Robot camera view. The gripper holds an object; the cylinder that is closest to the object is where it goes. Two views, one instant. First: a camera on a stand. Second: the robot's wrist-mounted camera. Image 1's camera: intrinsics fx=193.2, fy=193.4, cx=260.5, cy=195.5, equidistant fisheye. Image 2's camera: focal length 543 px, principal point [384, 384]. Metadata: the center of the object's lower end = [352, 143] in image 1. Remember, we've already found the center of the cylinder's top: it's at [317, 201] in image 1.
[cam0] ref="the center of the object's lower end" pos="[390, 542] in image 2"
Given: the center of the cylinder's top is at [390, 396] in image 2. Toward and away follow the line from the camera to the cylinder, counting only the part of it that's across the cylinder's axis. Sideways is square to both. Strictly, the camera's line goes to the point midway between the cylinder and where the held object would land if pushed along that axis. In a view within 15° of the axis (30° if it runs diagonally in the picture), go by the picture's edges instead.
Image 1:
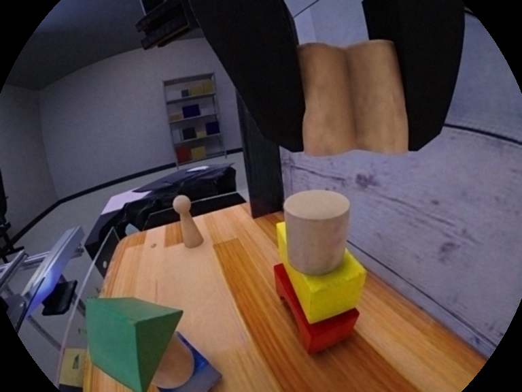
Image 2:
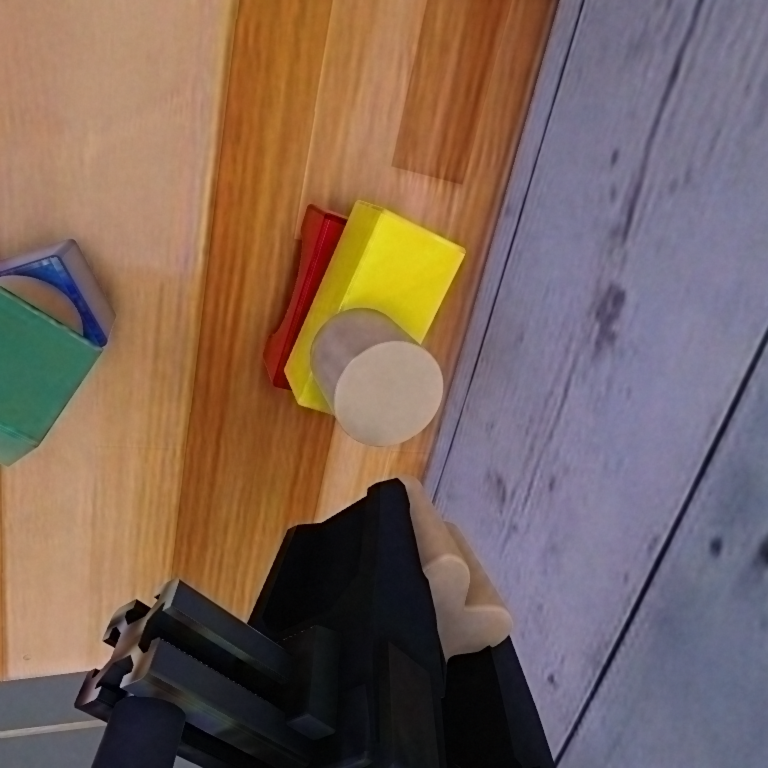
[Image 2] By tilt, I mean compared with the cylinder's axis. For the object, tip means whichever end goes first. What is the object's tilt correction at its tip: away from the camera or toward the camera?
The tip needs 2° toward the camera.
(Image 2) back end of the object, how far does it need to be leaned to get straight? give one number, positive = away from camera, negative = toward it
+2°
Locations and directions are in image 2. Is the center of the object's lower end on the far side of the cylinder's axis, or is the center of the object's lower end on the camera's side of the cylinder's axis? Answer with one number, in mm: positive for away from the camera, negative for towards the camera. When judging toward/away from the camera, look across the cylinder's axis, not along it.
14.1
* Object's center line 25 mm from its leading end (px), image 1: [340, 54]
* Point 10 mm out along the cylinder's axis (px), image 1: [316, 179]
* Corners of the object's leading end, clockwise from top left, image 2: [303, 546], [406, 467], [469, 538], [376, 609]
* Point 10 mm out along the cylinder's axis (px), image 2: [405, 414]
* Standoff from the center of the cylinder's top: 26.8 mm
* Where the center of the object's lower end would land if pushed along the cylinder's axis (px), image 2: [356, 474]
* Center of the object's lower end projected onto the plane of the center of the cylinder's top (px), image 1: [348, 227]
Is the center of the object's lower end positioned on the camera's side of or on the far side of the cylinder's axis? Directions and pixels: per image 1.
Camera's side
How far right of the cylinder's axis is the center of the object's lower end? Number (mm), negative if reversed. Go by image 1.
12.1
